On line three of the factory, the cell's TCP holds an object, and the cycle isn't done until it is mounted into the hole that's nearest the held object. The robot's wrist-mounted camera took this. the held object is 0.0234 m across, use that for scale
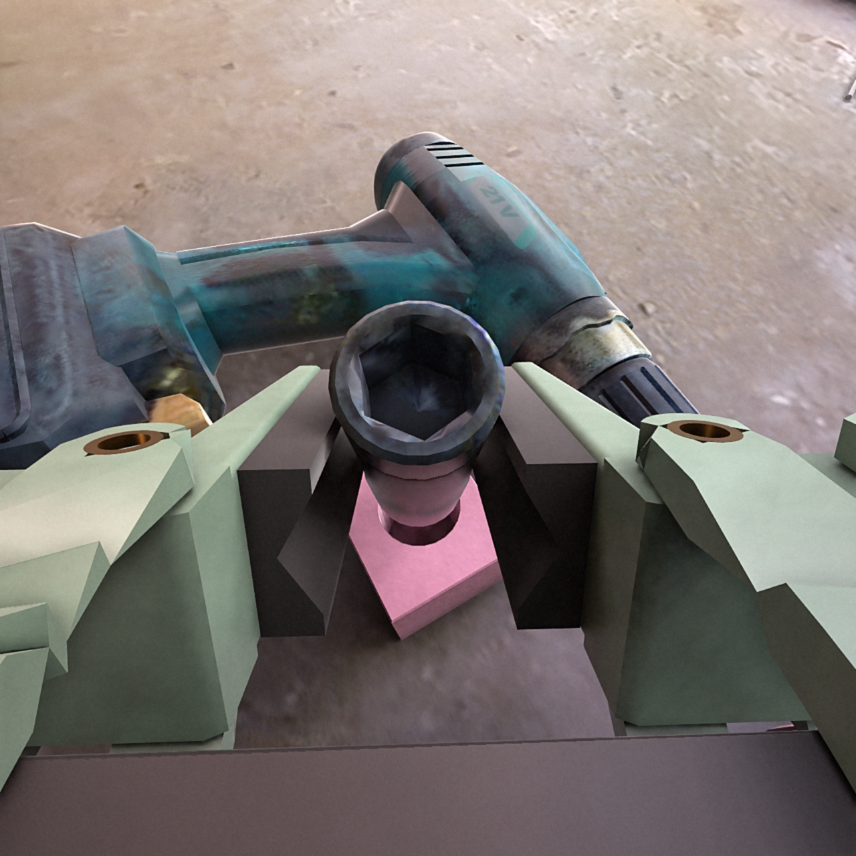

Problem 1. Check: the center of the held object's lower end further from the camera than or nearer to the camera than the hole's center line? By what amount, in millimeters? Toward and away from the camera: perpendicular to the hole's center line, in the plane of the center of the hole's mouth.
0.0 mm
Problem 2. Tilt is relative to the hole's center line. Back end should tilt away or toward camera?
away
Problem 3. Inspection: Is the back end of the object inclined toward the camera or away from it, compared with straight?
The back end is inclined 13° toward the camera.
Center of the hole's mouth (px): (419, 505)
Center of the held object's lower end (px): (417, 482)
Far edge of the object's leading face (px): (413, 440)
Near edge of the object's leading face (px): (423, 527)
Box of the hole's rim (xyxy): [377, 467, 460, 545]
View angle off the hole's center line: 21 degrees
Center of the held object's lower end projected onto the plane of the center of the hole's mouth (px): (420, 504)
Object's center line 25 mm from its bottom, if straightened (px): (412, 438)
